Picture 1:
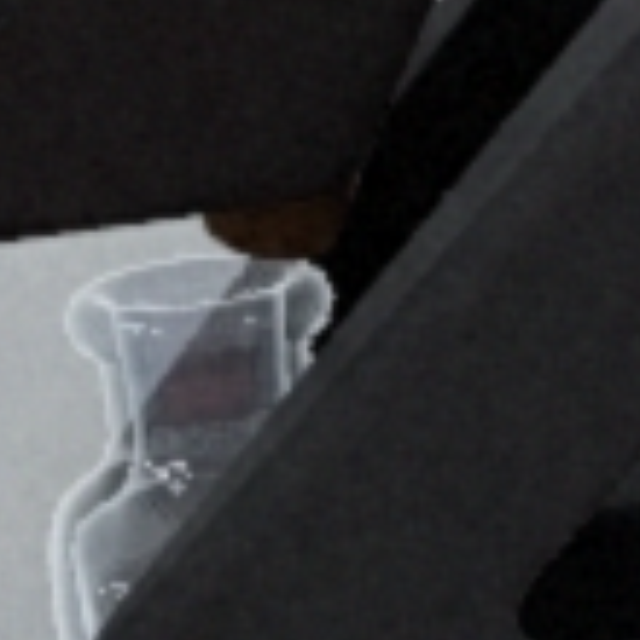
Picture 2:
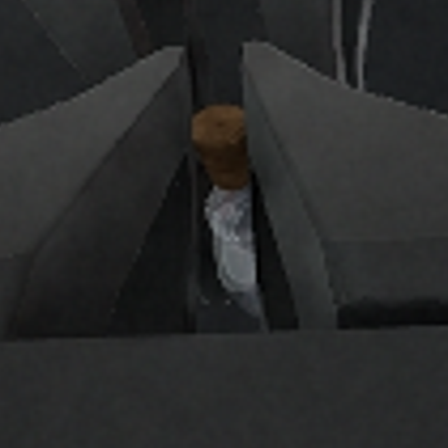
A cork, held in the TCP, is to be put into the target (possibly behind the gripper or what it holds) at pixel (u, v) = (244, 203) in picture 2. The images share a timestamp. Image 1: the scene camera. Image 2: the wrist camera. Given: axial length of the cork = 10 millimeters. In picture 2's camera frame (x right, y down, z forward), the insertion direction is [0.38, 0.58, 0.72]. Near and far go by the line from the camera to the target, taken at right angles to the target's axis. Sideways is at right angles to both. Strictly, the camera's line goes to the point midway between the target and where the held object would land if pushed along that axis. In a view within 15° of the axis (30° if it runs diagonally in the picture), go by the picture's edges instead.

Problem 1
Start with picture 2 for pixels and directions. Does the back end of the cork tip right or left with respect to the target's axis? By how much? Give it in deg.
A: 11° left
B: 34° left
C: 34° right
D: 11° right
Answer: D

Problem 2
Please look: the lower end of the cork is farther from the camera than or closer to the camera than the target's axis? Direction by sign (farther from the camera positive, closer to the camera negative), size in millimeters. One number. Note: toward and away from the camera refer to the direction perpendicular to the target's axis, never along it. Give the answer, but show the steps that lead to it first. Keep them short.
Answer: Picture 2: bottom at (235, 179), target at (244, 203)
Picture 1: bottom at (266, 246), target at (193, 284)
Let g be the gap along the axis, d the offset away from picture 2's camera, and s the offset to the right in picture 2
s ≈ 0.8 mm
In picture 2 it looks 3.1 mm out along the axis: 0.54 g + 0.84 d = 3.1
In picture 1 it looks 1.2 mm out along the axis: 0.97 g + 0.11 d - 0.21 s = 1.2
Solving: g = 1.1 mm, d = 3.0 mm
Final answer: 3.0

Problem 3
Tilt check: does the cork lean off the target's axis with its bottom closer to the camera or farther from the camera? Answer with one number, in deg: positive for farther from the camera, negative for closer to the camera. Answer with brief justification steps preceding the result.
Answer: Bottom at (235, 179)
10 mm back along its center line: (216, 122)
If it were straight, that would be at (208, 139)
The difference has a component of 11.2 px farther from the camera
At about 6.78 px/mm, that's 11.2 / 6.78 = 1.7 mm
Its back end leans asin(1.7 / 10) = 10° that way, so its bottom points closer to the camera
Final answer: -10
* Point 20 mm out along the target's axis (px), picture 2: (187, 120)
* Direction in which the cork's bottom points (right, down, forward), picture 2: [0.28, 0.76, 0.58]
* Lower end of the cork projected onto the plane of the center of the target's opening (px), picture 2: (238, 183)
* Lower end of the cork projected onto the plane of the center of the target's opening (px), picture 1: (268, 272)
